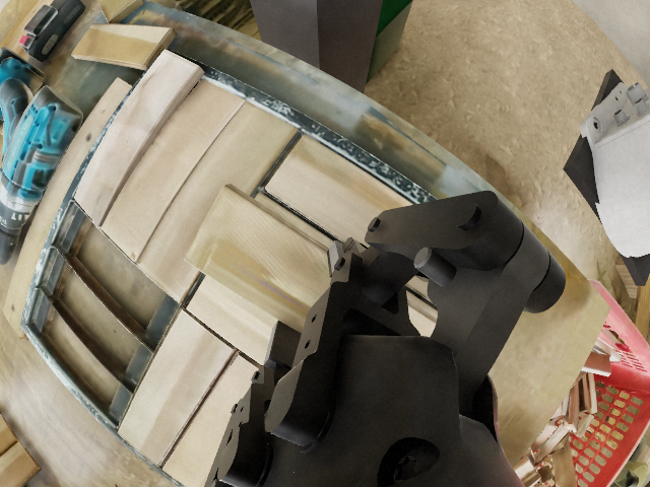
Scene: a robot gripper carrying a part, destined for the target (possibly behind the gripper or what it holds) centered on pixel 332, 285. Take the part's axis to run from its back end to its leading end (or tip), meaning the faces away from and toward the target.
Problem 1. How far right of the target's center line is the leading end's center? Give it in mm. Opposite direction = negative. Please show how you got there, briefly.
Leading end at [326, 294], target at [332, 285]
Gap along the axis ≈ 27.2 mm
Pushed straight on, it lands at [326, 289]
Its miss has a component of 5.7 px left
Scale that way ≈ 1.6 px/mm
Offset = 5.7 / 1.6 = 3.6 mm
Answer: -3.6

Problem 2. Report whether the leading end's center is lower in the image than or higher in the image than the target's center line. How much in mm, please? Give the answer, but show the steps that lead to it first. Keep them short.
Leading end at [326, 294], target at [332, 285]
Gap along the axis ≈ 27.2 mm
Pushed straight on, it lands at [326, 289]
Its miss has a component of 4.2 px down in the image
Scale that way ≈ 1.59 px/mm
Offset = 4.2 / 1.59 = 2.6 mm
Answer: Lower, 2.6 mm

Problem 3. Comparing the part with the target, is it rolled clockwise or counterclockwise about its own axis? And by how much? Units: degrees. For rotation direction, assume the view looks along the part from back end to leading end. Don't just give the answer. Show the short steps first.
Across its leading end, its midline runs from [209, 219] to [424, 351]
Matched to the target, that would run from [209, 220] to [424, 351]
So it's rolled about 0°
Answer: 0°

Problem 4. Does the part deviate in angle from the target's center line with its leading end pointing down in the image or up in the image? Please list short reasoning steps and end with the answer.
Leading end at [326, 294]
10 mm back along its center line: [327, 302]
If it were straight, that would be at [326, 296]
The difference has a component of 6.1 px down in the image
At about 1.96 px/mm, that's 6.1 / 1.96 = 3.1 mm
Its back end leans asin(3.1 / 10) = 18° that way, so its leading end points up in the image
Answer: Up
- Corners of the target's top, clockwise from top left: [259, 190], [444, 315], [403, 373], [218, 250]
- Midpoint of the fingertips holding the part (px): [320, 298]
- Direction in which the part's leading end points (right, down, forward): [-0.02, -0.25, 0.97]
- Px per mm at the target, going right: 1.6
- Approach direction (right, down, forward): [0.01, 0.06, 1.00]
